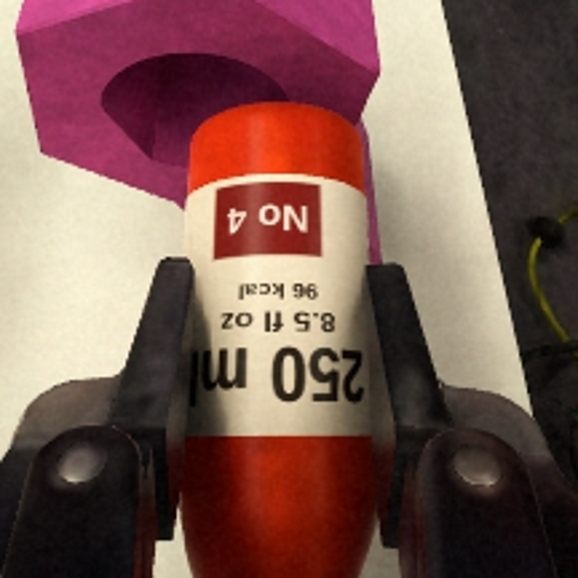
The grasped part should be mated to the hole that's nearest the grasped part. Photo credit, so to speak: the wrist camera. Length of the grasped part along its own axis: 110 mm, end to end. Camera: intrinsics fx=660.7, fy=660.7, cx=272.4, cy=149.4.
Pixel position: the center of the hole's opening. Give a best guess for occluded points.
(197, 117)
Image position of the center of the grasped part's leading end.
(275, 133)
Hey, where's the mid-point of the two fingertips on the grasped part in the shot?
(278, 303)
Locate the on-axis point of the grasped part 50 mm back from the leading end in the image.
(278, 412)
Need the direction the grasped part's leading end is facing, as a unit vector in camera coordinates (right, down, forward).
[-0.01, -0.92, 0.40]
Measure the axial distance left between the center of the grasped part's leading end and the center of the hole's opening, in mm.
4 mm
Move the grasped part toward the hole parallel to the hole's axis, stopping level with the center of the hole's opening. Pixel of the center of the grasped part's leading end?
(275, 116)
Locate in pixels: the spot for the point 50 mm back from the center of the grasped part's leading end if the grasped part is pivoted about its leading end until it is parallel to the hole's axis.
(279, 404)
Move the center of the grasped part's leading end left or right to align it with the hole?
left
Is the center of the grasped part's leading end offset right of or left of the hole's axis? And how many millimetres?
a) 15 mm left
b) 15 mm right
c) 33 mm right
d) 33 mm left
b
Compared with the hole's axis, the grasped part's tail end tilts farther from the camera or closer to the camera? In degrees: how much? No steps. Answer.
farther, 11 degrees
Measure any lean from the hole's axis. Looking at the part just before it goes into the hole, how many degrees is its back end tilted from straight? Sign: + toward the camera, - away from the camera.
-11°
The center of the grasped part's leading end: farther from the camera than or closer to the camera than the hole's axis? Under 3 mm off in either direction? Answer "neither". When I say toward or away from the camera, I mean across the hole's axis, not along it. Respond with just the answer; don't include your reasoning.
neither
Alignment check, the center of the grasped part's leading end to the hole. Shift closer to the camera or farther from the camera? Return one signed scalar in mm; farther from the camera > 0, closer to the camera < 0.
1
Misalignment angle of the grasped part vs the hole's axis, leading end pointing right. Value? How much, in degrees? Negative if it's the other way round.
-1
